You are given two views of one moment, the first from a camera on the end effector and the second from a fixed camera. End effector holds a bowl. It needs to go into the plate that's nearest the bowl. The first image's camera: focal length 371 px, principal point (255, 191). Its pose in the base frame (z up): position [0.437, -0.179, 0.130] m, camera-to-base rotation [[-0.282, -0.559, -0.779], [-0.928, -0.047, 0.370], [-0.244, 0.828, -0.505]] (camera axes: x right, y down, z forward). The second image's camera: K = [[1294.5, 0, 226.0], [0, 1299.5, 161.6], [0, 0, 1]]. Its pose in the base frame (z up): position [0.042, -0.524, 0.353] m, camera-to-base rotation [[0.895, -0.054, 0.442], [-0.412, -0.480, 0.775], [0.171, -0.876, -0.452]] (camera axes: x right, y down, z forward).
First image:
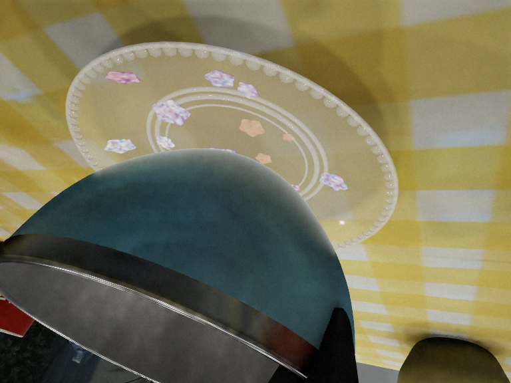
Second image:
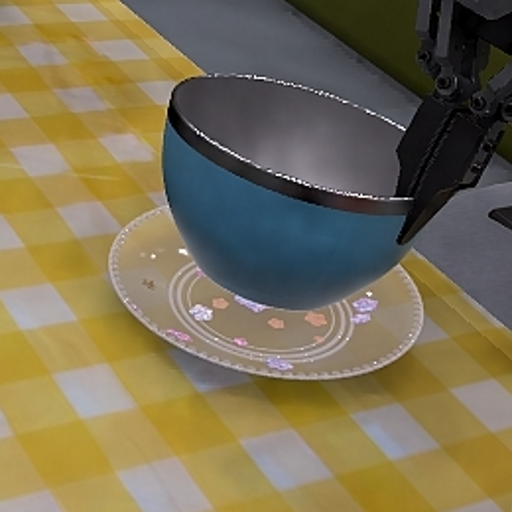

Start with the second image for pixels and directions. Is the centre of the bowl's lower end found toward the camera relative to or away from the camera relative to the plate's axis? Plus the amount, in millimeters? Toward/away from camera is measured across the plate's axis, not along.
Toward, 6 mm
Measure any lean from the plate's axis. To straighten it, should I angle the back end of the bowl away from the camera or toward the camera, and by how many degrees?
Toward the camera, 6 degrees
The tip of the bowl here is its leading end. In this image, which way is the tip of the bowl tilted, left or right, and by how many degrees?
Left, 5 degrees
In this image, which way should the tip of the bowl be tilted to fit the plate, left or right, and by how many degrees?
Right, 5 degrees
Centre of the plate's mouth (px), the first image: (226, 184)
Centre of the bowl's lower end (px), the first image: (234, 204)
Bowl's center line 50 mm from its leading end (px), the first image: (186, 310)
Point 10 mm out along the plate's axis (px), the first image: (220, 203)
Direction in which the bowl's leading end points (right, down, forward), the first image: [0.32, -0.74, 0.59]
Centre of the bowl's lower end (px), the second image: (265, 271)
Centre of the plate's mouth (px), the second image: (267, 278)
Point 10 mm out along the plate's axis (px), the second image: (271, 259)
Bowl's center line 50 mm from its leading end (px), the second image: (298, 170)
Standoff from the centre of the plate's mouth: 7 mm
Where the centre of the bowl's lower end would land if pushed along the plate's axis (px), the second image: (262, 285)
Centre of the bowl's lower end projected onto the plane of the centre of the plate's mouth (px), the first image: (239, 190)
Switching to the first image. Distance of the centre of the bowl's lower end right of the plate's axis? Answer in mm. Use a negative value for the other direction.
6
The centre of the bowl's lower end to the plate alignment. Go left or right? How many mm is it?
Left, 6 mm
